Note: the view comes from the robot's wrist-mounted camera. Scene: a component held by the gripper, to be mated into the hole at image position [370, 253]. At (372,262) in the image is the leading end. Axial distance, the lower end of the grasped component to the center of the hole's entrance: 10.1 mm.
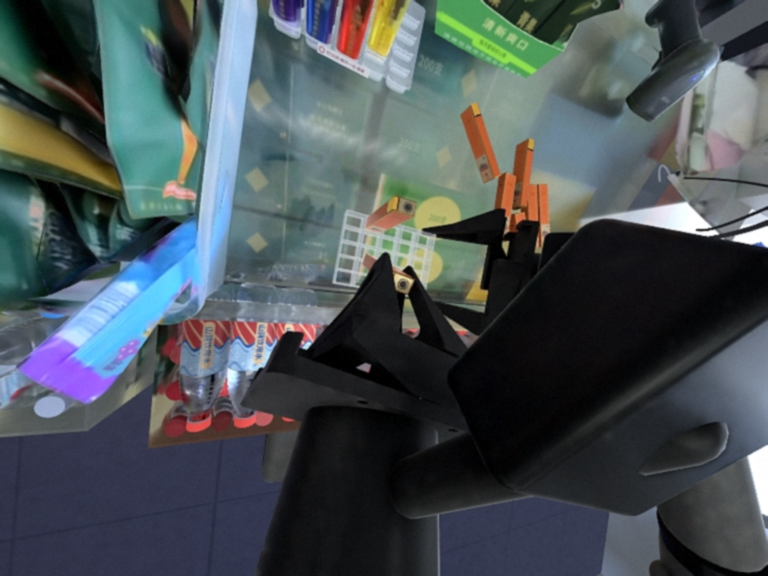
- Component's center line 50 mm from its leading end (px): (386,272)
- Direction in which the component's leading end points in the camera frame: [-0.25, -0.26, 0.93]
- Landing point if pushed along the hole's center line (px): (369,262)
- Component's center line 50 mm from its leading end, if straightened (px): (392,259)
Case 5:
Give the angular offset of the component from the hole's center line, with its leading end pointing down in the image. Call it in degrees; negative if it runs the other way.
-10
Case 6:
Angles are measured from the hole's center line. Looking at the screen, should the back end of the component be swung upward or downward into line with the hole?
upward
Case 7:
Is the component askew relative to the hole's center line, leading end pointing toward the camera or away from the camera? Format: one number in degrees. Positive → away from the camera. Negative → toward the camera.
7
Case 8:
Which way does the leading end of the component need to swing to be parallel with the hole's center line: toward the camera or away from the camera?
Toward
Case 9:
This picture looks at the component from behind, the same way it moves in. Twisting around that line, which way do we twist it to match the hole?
Counterclockwise.
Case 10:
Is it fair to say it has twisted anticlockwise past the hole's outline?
No
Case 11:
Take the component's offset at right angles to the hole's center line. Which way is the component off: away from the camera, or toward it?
toward
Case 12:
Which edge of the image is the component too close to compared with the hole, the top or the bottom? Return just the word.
bottom
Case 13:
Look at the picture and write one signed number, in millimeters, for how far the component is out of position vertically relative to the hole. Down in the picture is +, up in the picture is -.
+9 mm
